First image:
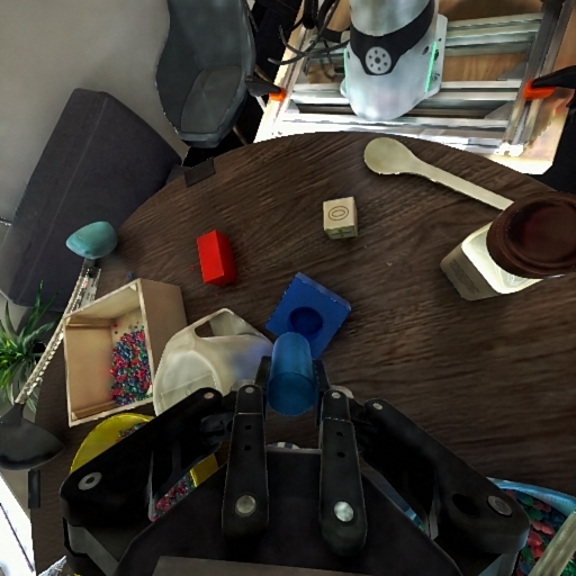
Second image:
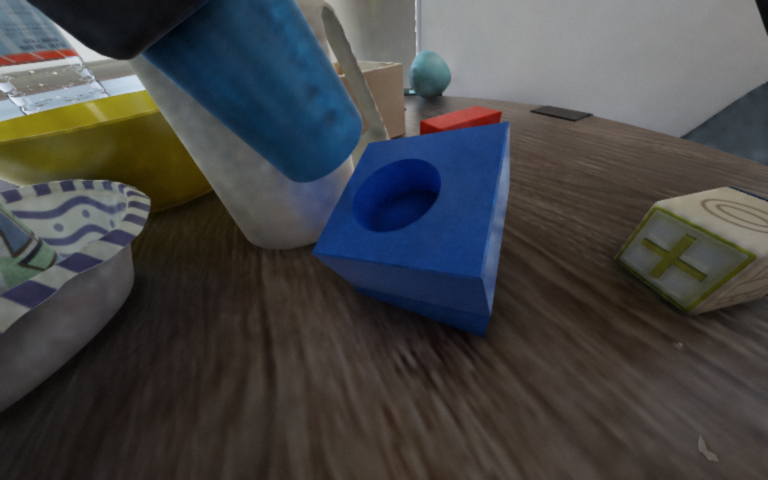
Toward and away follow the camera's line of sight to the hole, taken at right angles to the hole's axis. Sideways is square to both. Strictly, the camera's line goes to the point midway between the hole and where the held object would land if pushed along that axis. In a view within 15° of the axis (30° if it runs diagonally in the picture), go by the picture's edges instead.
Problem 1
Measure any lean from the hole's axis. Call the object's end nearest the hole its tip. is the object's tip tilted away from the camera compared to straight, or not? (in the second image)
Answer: yes
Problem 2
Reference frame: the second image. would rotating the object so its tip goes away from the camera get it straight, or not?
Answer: no
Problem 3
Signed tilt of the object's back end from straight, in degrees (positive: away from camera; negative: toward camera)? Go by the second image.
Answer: -8°
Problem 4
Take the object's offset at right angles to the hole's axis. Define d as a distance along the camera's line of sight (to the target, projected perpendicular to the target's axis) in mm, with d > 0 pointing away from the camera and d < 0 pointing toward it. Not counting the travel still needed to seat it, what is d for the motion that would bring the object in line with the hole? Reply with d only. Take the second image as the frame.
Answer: -11.4
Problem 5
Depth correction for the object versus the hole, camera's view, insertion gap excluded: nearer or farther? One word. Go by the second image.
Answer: nearer
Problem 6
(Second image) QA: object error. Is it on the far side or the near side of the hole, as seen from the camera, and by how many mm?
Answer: Far side, 11.4 mm
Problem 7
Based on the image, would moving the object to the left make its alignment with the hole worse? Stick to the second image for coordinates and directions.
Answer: Yes
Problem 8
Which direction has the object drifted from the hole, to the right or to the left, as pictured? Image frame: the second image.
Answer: It has drifted to the left.
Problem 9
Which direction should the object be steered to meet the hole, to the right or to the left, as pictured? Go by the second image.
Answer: It should be steered to the right.
